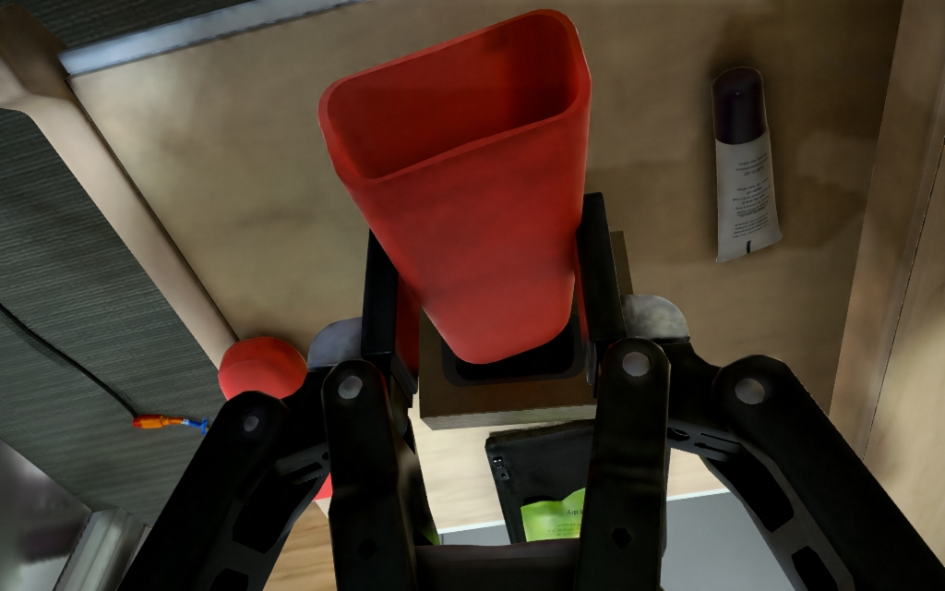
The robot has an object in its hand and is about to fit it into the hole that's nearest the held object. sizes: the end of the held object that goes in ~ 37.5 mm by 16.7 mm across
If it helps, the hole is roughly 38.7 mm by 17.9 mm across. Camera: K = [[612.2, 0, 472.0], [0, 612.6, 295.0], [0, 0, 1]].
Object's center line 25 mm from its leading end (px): (503, 303)
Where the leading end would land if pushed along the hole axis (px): (511, 338)
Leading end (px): (511, 334)

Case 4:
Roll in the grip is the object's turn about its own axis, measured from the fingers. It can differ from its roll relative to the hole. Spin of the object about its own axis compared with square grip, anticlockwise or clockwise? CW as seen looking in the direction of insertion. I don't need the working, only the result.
Anticlockwise
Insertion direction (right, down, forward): [0.09, 0.35, 0.93]
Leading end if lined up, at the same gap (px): (514, 345)
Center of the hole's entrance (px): (514, 349)
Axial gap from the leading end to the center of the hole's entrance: 4.5 mm

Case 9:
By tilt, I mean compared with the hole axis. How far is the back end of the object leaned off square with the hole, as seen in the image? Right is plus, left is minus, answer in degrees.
-2°

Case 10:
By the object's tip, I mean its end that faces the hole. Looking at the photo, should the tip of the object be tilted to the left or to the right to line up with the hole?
To the left.

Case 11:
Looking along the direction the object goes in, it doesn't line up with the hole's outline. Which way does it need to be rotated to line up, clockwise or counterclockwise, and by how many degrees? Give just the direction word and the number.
clockwise 15

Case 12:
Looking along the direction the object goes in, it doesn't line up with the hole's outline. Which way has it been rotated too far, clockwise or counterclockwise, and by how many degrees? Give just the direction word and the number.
counterclockwise 15
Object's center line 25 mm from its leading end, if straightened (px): (508, 308)

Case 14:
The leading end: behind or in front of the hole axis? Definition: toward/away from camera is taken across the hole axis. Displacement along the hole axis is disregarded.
Behind

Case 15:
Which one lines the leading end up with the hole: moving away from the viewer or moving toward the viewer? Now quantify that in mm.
Toward, 3.6 mm
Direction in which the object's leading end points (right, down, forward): [0.14, 0.40, 0.91]
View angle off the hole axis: 16°

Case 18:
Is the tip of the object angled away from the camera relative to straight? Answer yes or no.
no

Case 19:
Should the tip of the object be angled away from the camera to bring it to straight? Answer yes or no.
yes
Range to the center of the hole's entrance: 19.7 cm
